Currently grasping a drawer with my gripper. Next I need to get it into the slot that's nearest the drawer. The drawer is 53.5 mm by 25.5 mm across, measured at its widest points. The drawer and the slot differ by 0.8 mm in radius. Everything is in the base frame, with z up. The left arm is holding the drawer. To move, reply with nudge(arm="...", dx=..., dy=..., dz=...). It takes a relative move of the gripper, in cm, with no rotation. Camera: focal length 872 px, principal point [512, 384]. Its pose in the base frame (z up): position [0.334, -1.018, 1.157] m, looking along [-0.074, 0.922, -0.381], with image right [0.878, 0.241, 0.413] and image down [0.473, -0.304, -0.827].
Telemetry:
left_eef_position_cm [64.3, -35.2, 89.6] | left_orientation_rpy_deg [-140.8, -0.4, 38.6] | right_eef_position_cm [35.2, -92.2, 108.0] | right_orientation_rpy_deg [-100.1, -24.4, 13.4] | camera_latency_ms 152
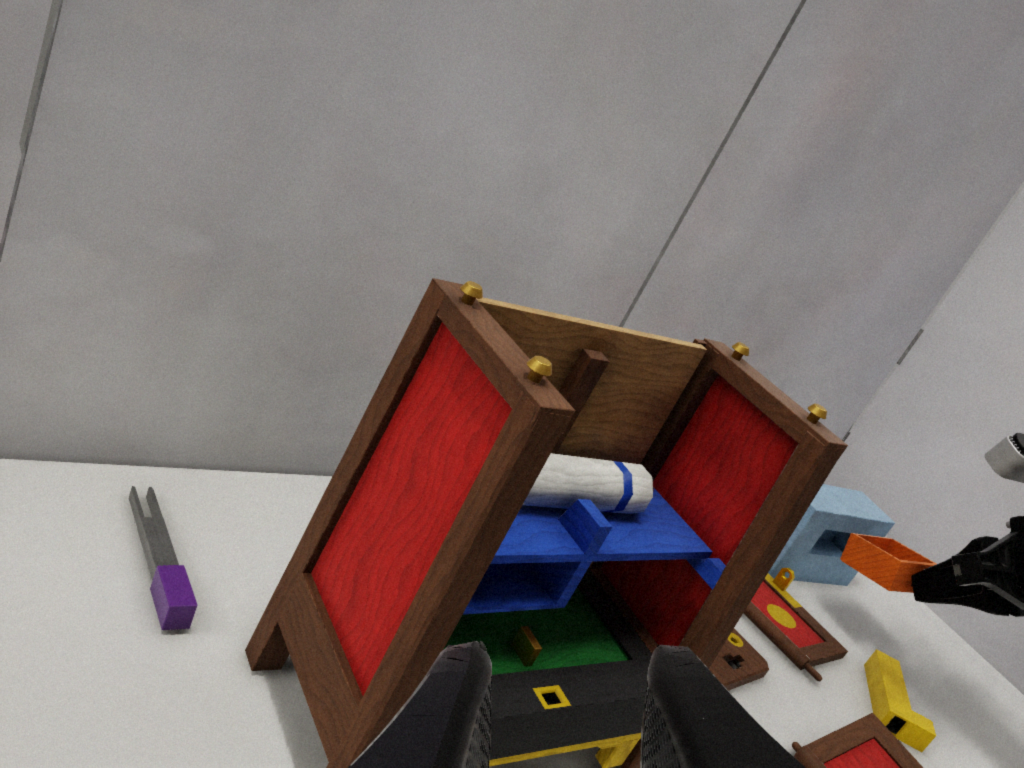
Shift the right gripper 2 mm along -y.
nudge(arm="right", dx=0.0, dy=-0.2, dz=0.0)
